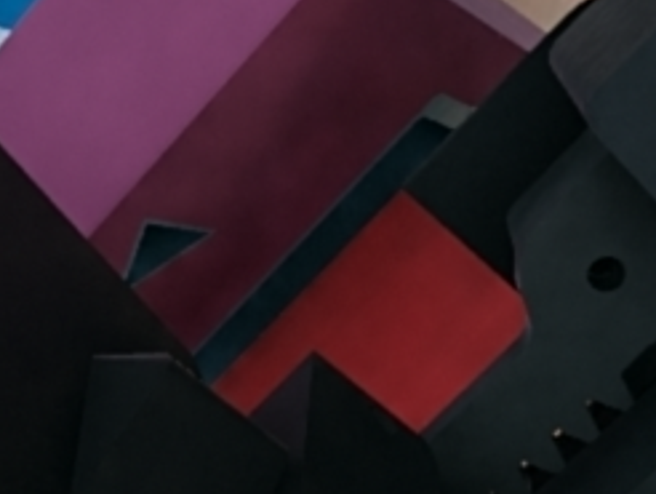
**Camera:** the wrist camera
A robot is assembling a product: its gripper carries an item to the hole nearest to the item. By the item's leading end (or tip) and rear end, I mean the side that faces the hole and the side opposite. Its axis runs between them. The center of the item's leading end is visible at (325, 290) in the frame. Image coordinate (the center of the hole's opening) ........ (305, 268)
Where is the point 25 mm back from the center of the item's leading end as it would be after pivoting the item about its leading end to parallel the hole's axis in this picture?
(420, 409)
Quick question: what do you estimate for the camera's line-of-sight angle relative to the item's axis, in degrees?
69.9°
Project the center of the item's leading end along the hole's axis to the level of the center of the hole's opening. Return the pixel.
(324, 288)
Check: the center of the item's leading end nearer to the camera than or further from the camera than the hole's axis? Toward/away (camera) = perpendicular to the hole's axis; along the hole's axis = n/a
further
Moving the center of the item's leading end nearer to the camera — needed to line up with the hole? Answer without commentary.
yes
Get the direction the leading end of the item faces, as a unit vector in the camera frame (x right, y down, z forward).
[-0.61, -0.70, 0.37]
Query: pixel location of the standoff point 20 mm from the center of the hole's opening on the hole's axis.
(384, 368)
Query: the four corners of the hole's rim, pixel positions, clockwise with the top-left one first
(421, 115), (463, 133), (206, 399), (148, 403)
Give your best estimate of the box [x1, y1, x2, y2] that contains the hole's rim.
[148, 115, 463, 403]
